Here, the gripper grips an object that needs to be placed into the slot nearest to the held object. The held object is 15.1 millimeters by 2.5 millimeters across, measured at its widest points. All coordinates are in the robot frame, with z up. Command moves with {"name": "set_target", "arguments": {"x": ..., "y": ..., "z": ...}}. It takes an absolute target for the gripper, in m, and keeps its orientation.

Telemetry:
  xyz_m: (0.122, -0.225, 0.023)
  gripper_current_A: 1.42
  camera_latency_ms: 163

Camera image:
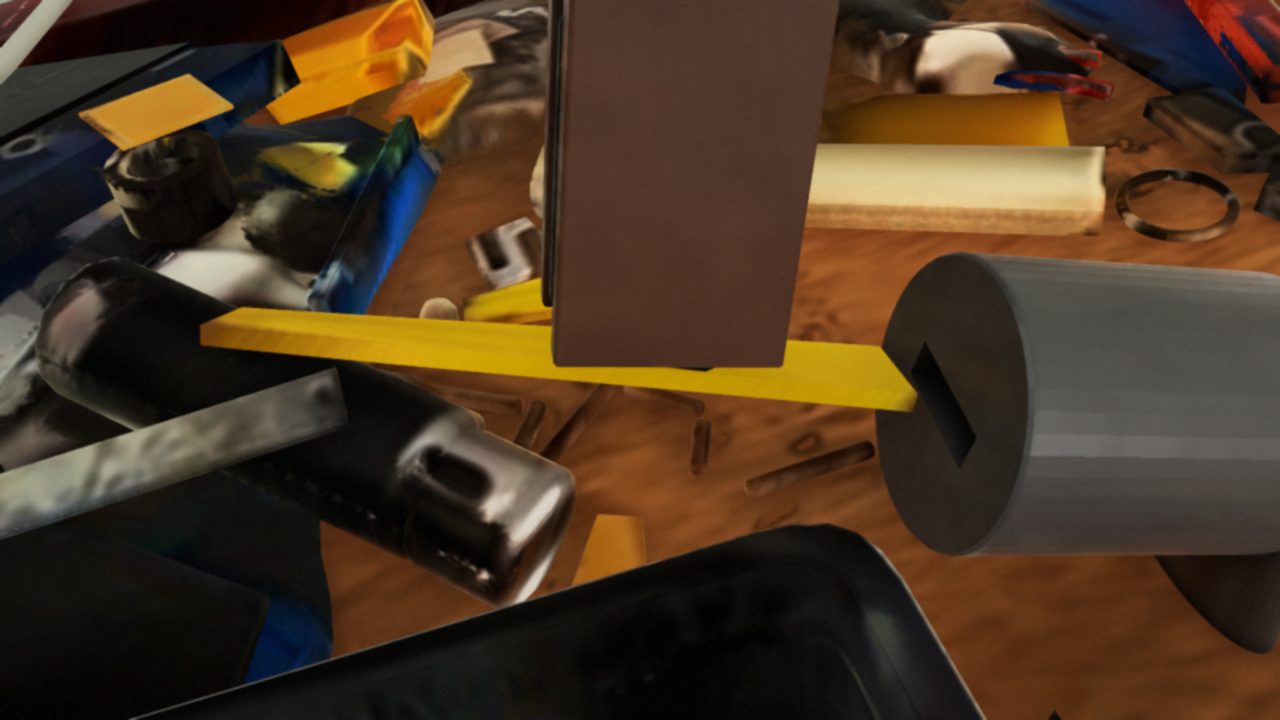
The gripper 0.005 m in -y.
{"name": "set_target", "arguments": {"x": 0.122, "y": -0.230, "z": 0.023}}
